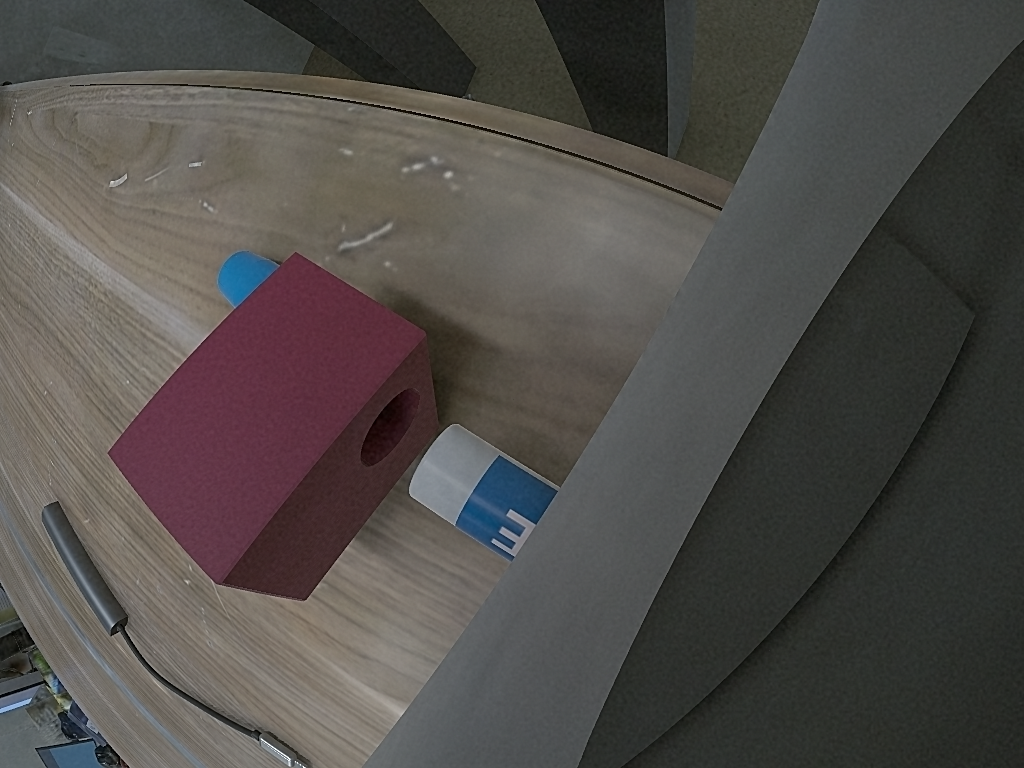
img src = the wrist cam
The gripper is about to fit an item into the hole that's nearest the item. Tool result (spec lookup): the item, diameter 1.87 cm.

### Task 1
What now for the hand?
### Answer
Shift the item 2 mm away from the camera. Then push it straight in.
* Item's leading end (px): (433, 459)
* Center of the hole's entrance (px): (391, 427)
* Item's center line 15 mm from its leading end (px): (492, 497)
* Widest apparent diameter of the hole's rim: 93 px
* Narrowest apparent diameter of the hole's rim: 32 px
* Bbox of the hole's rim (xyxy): [360, 387, 419, 466]
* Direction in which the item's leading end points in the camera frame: [-0.85, -0.51, 0.17]
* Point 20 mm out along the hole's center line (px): (463, 478)
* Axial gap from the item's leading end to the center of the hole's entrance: 13 mm
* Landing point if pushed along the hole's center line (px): (388, 427)
